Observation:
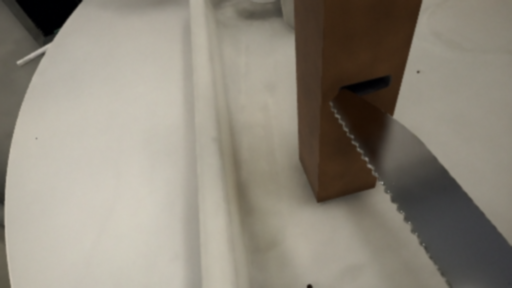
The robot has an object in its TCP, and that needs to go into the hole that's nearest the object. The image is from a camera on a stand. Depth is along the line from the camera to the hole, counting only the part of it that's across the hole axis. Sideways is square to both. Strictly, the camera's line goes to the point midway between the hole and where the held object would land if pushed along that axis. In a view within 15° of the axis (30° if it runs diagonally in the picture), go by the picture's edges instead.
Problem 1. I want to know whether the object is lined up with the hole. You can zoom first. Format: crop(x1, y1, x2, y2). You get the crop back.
crop(260, 40, 460, 240)
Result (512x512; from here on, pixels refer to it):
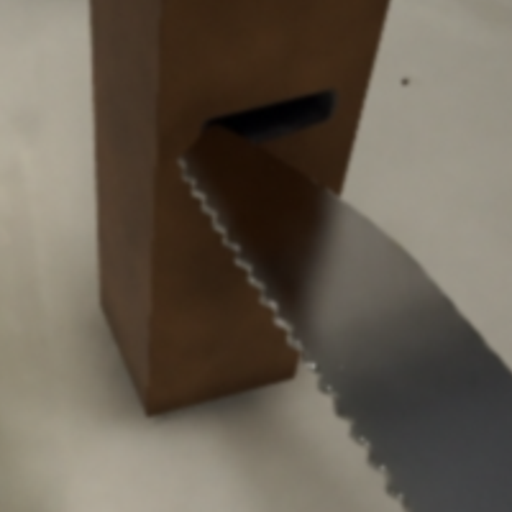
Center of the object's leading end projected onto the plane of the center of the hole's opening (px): (194, 109)
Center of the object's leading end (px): (207, 129)
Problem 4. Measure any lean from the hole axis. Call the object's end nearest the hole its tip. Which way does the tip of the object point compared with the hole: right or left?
Left
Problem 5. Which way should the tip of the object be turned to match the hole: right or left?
Right
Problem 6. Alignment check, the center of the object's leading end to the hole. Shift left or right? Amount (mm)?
Right, 6.7 mm
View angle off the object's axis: 50 deg
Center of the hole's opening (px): (268, 122)
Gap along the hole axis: 4.2 mm
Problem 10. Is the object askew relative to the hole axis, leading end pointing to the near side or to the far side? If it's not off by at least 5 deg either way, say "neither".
neither
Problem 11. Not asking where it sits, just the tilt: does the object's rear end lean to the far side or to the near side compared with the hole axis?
Far side
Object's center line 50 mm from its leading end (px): (462, 477)
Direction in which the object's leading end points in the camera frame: [-0.30, -0.71, 0.64]
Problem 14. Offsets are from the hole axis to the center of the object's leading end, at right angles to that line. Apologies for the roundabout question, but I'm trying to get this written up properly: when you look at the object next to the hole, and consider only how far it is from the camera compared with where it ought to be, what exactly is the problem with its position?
It's too close to the camera
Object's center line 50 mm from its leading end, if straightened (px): (432, 480)
